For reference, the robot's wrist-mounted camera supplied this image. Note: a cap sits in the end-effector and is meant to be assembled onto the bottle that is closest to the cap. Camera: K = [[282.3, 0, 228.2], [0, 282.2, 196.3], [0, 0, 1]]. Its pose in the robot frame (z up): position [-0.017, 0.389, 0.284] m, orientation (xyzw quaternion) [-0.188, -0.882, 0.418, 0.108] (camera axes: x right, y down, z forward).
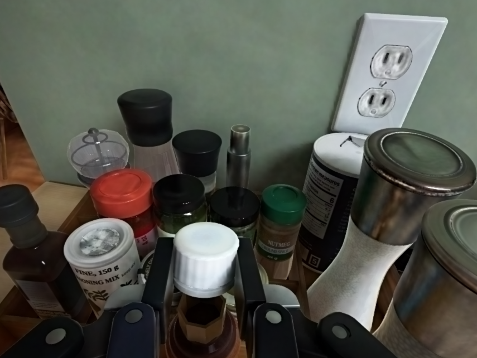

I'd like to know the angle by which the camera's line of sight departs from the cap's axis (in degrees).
49 degrees
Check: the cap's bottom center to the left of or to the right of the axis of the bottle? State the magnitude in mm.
Right, 1.9 mm
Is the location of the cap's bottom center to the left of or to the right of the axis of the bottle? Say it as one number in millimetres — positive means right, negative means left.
1.9
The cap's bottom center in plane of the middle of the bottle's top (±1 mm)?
No
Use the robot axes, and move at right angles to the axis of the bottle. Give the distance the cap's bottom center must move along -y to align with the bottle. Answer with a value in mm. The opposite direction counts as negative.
0.3
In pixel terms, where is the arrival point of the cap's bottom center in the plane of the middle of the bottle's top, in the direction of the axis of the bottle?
[205, 303]
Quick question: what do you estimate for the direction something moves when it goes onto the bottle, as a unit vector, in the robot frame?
[0.00, 0.00, -1.00]
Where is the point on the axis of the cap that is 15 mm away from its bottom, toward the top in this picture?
[206, 245]
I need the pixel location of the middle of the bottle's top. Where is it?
[202, 304]
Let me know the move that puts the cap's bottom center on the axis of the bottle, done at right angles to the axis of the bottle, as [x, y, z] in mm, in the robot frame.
[1.9, -0.3, 0.0]
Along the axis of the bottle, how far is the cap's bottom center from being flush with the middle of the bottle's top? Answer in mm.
25.1 mm
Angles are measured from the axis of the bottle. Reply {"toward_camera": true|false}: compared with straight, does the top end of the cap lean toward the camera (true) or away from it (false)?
{"toward_camera": false}
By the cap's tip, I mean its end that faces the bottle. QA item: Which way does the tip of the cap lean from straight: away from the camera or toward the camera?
The tip leans 13° toward the camera.
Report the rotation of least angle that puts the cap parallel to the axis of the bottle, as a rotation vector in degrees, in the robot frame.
[-11, 8, 0]
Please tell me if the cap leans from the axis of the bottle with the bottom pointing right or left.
Left
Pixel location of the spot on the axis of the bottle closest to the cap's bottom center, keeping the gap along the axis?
[200, 274]
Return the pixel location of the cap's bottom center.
[204, 273]
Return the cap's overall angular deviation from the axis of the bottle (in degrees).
13 degrees
